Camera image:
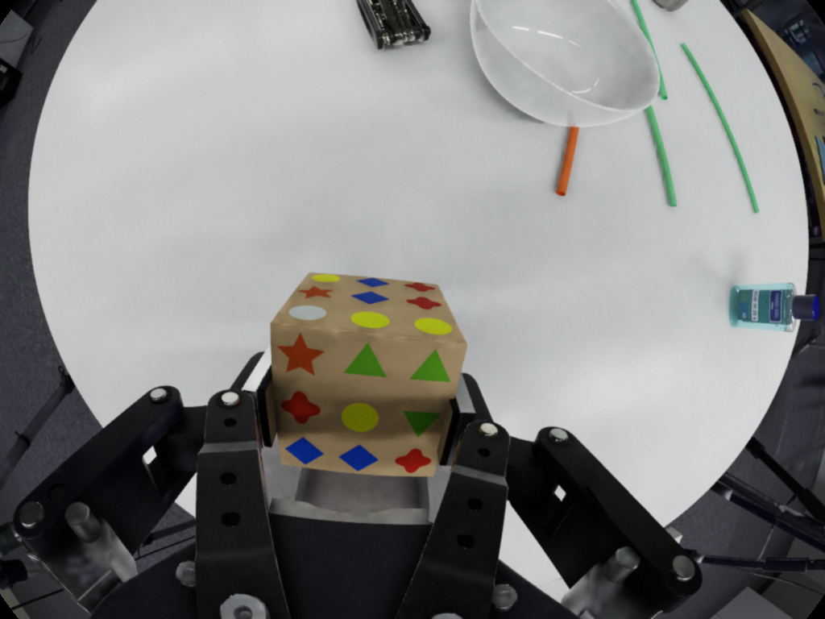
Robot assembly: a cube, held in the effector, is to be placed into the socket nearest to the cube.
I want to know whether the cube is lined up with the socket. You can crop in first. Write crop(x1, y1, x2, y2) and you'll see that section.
crop(170, 220, 550, 600)
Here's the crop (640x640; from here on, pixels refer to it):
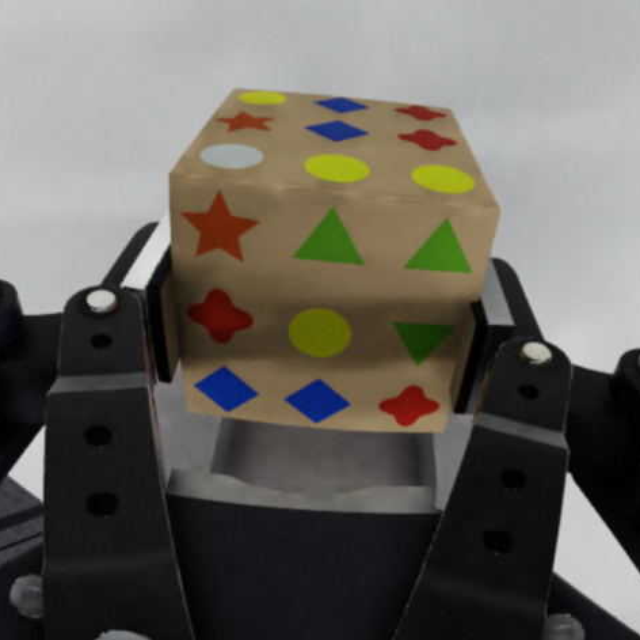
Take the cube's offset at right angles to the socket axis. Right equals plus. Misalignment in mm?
-2.3 mm
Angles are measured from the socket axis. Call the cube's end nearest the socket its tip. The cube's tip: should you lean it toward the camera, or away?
away
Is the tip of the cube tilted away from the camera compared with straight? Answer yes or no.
no
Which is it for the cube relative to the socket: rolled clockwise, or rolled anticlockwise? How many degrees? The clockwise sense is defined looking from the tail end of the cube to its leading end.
Anticlockwise, 1°
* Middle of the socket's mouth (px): (328, 412)
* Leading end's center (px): (323, 348)
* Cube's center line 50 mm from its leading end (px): (334, 153)
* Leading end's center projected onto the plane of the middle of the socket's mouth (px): (319, 412)
